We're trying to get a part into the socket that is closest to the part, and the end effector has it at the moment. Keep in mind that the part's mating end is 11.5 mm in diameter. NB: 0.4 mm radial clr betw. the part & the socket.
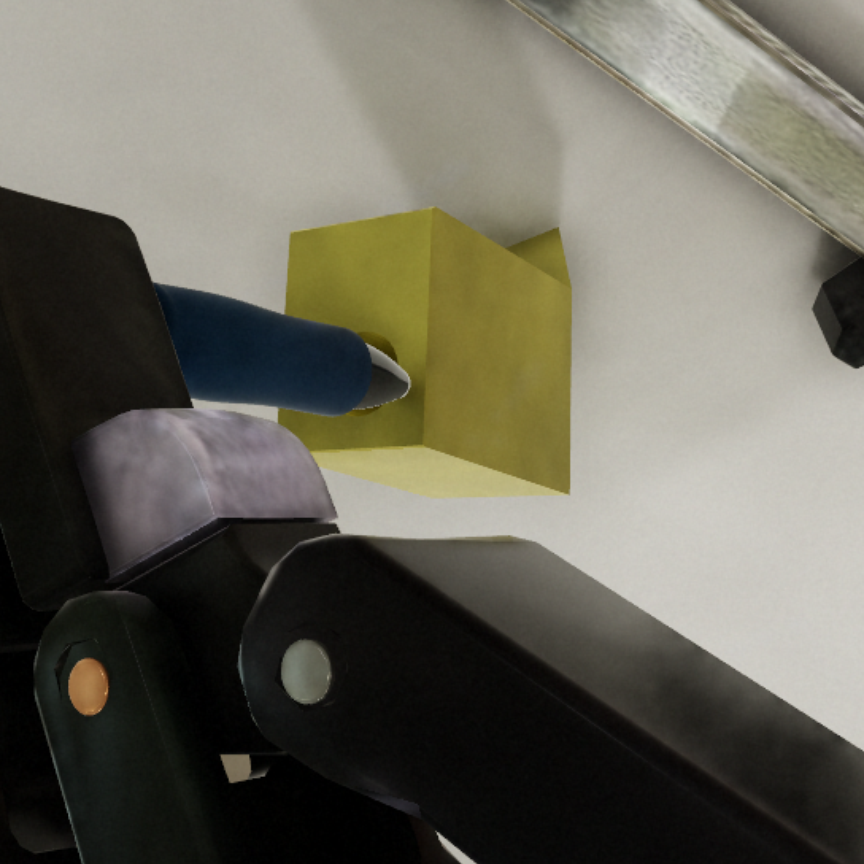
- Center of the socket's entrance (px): [361, 373]
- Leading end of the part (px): [398, 384]
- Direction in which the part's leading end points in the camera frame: [0.59, 0.14, 0.79]
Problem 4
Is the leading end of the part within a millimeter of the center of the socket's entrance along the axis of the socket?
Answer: Yes
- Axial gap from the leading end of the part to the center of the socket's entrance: 0.9 mm
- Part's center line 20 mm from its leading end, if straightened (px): [314, 351]
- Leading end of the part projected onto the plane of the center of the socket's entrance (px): [402, 385]
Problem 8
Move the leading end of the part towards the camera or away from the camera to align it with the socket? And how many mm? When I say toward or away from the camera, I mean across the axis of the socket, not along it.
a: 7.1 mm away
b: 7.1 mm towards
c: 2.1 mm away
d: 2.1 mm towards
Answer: a
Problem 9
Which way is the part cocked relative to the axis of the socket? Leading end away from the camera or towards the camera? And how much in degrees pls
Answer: 3 degrees away
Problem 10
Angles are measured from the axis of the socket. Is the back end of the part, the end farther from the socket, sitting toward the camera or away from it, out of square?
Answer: Toward the camera
